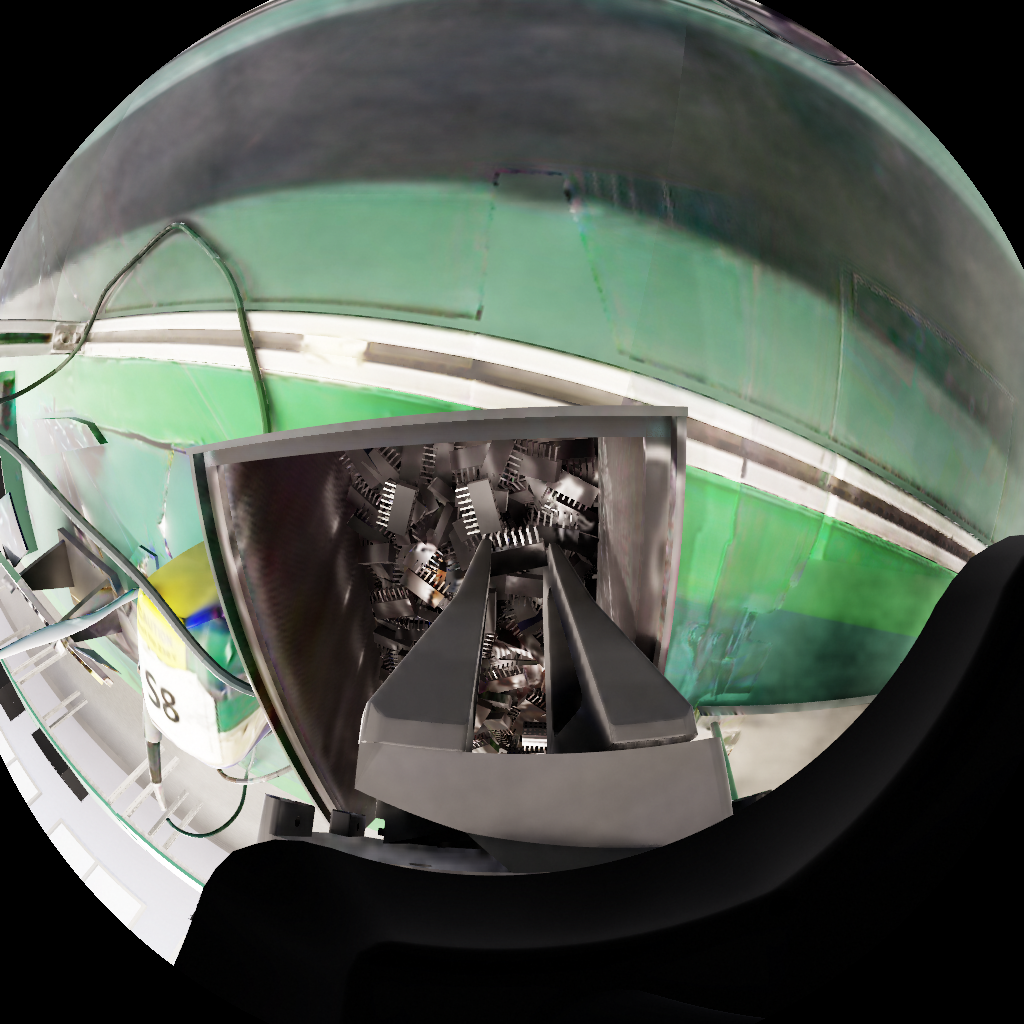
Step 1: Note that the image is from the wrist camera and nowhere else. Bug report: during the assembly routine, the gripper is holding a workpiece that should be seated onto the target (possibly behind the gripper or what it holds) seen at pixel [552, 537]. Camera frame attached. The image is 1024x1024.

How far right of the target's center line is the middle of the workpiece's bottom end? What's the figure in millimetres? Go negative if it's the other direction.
-13.3
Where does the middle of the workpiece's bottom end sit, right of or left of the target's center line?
left
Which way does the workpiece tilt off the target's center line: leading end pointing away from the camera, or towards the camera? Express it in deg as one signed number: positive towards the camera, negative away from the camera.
1
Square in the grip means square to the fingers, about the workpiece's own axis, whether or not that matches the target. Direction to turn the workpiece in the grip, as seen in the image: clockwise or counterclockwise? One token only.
clockwise
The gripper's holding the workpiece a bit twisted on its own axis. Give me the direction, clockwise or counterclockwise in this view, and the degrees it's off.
Counterclockwise, 19°
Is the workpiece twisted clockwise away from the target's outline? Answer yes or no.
No
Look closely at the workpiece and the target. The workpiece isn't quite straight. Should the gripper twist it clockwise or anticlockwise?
clockwise
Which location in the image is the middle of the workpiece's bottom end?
[514, 547]
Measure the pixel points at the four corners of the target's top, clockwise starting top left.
[527, 523], [579, 530], [576, 551], [524, 544]
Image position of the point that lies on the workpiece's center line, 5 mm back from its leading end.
[513, 552]
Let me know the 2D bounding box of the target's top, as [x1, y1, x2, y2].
[524, 523, 579, 551]
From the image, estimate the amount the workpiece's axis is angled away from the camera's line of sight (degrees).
21°
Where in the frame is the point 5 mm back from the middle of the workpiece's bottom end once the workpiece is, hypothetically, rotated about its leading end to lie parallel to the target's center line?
[513, 552]
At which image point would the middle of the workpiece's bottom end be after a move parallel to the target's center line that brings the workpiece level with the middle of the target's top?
[519, 531]
